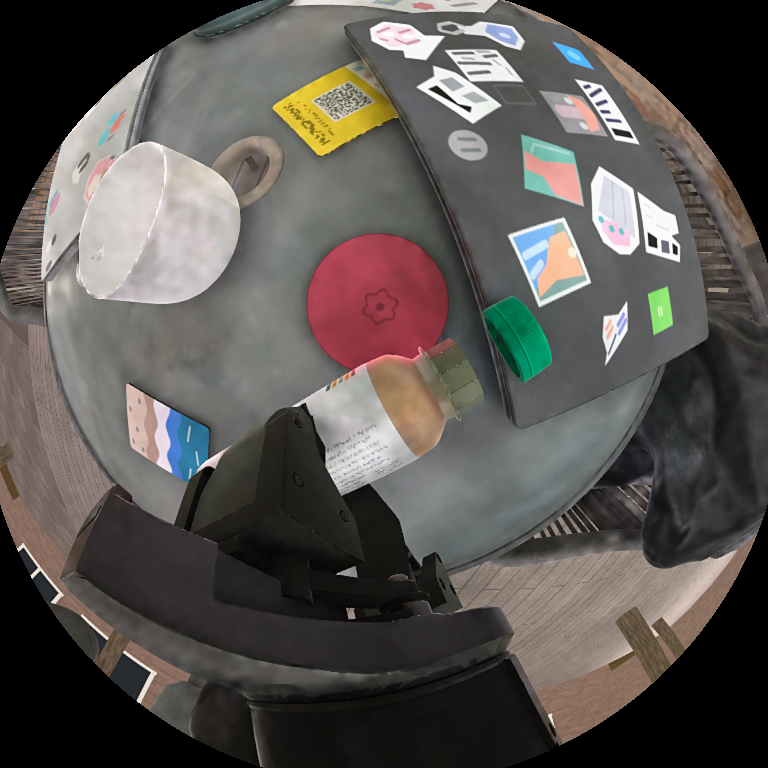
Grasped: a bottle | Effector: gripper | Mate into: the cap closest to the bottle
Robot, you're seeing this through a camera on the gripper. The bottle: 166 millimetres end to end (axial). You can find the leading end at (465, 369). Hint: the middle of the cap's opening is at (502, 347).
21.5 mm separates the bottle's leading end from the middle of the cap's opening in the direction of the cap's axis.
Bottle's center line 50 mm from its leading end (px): (376, 419)
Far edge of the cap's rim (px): (498, 349)
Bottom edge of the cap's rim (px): (519, 377)
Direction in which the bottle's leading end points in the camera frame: [0.86, -0.49, -0.12]
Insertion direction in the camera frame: [0.82, -0.49, -0.29]
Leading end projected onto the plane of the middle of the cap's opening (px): (503, 347)
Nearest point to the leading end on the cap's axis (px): (465, 369)

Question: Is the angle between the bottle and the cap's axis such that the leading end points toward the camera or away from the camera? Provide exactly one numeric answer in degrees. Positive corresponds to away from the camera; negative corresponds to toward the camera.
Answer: 10.2

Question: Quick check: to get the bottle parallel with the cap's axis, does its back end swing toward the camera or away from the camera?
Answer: Away

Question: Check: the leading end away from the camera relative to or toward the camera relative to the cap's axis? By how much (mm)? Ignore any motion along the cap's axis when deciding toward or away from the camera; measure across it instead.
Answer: Unclear from this view: probably between 9 mm toward and 6 mm away. I'd look again from closer, or from another side.

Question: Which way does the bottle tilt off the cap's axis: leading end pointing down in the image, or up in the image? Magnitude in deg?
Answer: Down, 0.2°
